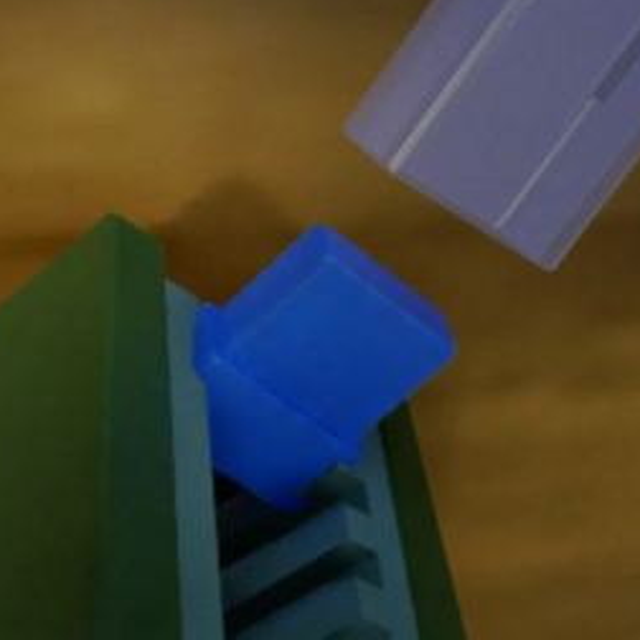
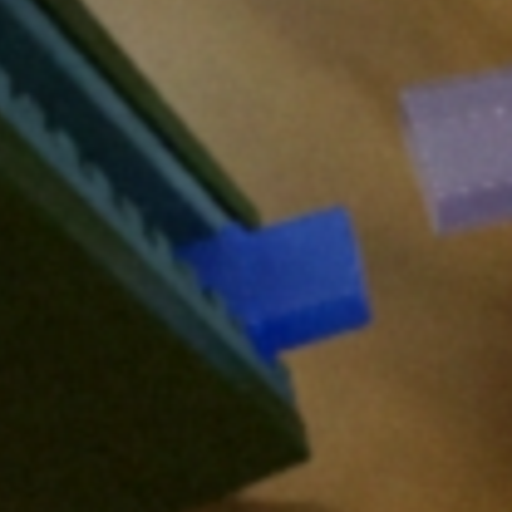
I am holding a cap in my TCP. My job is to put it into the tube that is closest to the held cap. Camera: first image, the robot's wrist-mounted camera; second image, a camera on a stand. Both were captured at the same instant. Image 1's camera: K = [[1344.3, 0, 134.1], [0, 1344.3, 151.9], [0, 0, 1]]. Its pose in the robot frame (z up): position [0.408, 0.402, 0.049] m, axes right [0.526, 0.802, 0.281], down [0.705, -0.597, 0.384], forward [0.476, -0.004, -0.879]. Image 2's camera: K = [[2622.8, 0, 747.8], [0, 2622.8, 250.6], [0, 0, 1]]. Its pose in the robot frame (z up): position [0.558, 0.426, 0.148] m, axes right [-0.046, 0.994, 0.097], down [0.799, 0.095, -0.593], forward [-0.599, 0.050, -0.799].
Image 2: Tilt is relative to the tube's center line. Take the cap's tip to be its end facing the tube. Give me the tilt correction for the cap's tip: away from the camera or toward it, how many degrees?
Away from the camera, 13°
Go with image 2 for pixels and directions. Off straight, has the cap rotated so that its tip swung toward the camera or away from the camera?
Toward the camera
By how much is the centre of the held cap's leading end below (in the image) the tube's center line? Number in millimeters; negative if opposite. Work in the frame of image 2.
+6
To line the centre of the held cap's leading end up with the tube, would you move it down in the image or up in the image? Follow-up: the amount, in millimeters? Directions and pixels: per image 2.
6 mm up
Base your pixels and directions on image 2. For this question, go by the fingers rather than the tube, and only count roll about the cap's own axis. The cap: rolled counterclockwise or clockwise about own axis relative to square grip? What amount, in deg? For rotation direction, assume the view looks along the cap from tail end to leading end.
7° counterclockwise
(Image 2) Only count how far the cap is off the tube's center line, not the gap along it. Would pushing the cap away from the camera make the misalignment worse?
Yes
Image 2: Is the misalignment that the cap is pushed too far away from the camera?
Yes
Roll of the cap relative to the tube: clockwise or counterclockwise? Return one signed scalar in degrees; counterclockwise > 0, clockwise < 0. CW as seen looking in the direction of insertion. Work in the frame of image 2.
+8
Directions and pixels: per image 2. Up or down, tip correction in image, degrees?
Down 5°
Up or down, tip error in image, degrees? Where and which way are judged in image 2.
Up 5°
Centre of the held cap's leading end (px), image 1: [390, 285]
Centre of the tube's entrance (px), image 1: [446, 201]
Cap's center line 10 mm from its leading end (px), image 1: [248, 411]
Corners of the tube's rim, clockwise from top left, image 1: [350, 136], [496, 228], [541, 265], [389, 171]
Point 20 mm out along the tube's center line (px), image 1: [185, 553]
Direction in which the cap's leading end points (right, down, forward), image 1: [0.65, -0.67, -0.35]
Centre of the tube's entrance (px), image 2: [418, 161]
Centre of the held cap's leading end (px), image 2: [358, 263]
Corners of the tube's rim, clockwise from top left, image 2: [401, 94], [435, 197], [435, 230], [401, 127]
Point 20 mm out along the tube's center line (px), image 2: [130, 218]
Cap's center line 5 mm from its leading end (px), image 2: [289, 284]
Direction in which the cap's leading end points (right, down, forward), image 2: [0.96, -0.29, 0.04]
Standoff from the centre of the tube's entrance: 5 mm
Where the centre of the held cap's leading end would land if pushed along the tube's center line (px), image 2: [432, 248]
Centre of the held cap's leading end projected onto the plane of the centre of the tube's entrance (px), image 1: [456, 196]
